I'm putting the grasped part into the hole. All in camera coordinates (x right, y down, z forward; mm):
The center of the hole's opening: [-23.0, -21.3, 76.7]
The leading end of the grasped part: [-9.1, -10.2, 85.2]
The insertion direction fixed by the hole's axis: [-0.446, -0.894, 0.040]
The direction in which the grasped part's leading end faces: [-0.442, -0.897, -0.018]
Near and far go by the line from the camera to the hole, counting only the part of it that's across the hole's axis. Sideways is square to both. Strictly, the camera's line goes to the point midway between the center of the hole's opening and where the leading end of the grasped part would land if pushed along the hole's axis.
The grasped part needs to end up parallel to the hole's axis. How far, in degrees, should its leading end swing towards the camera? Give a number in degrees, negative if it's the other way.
-3
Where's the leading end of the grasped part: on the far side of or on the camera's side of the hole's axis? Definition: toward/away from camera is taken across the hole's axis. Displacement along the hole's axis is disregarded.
far side
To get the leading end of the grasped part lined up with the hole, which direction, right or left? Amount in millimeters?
left, 8 mm
